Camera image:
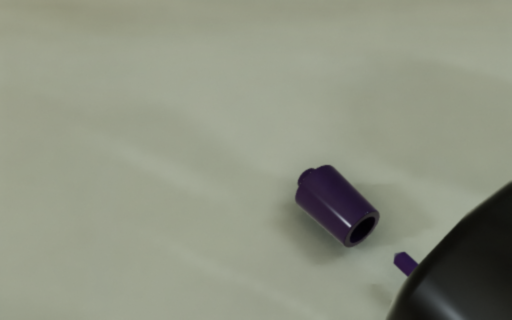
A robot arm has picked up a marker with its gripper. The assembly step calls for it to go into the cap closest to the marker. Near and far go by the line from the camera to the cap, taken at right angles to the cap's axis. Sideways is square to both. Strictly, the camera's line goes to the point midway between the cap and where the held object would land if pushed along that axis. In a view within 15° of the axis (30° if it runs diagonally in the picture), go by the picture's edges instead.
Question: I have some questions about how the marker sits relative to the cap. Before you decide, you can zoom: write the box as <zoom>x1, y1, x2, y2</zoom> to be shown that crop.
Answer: <zoom>310, 180, 410, 280</zoom>
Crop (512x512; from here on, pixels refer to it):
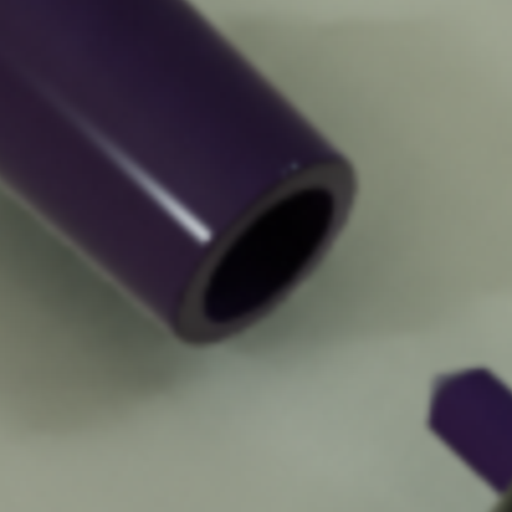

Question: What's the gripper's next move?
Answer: It's lined up and straight, so push it straight in.
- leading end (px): (433, 375)
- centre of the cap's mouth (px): (269, 255)
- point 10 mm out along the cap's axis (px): (385, 363)
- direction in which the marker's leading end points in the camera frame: [-0.54, -0.56, 0.63]
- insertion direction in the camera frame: [-0.56, -0.56, 0.61]
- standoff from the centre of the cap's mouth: 12.8 mm
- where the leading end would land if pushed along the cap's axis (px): (280, 235)
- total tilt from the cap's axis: 1°
